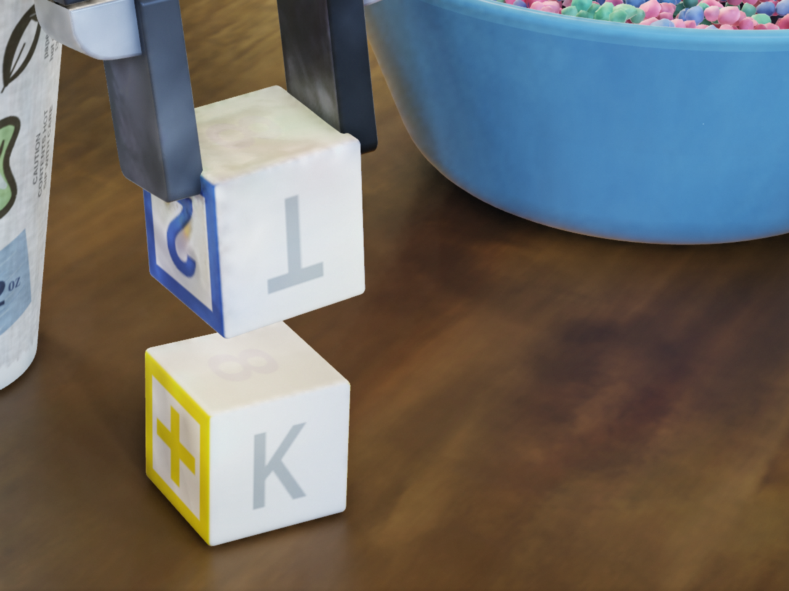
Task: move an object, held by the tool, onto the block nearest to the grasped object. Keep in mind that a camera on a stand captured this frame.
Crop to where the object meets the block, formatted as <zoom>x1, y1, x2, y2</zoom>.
<zoom>30, 50, 440, 460</zoom>
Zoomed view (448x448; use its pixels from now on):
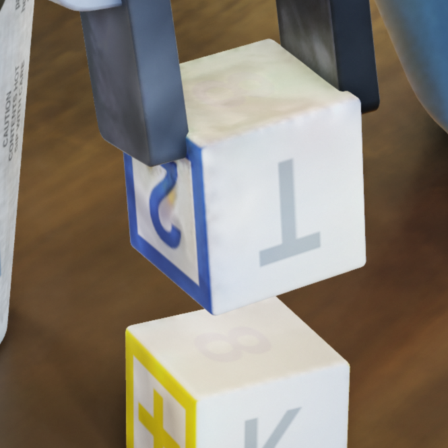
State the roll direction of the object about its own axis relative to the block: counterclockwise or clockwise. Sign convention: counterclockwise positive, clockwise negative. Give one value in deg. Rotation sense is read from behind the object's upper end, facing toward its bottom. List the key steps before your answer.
Across its bottom, its midline runs from (169, 282) to (323, 232)
Matched to the block, that would run from (166, 280) to (326, 234)
So it's rolled about 3° counterclockwise
So: 3
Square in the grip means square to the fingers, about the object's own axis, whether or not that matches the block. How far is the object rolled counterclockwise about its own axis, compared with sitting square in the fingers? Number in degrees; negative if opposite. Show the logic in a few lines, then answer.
Across its bottom, its midline runs from (169, 282) to (323, 232)
Square in the fingers, that would run from (167, 280) to (325, 234)
So it's rolled about 3° counterclockwise
So: 3
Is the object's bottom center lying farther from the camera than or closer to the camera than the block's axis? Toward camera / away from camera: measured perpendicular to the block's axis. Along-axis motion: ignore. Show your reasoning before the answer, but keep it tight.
Bottom at (247, 257), block at (236, 343)
Gap along the axis ≈ 17.7 mm
Pushed straight on, it lands at (246, 349)
Its miss has a component of 5.8 px closer to the camera
Scale that way ≈ 2.79 px/mm
Offset = 5.8 / 2.79 = 2.1 mm
So: closer
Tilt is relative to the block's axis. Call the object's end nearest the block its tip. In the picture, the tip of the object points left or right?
right
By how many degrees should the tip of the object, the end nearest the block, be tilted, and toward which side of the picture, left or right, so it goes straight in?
4° to the left
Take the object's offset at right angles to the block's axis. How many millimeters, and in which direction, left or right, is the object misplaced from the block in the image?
1.7 mm, right
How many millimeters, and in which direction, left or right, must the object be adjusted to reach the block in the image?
1.7 mm, left
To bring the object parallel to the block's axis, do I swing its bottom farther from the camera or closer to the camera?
closer
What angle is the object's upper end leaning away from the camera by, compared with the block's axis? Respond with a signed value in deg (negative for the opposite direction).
-2
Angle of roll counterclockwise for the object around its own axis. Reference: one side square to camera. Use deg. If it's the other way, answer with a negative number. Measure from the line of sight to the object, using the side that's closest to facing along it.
28
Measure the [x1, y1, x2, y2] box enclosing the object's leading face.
[127, 199, 370, 320]
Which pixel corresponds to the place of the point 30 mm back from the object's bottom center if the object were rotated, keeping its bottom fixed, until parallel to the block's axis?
(249, 93)
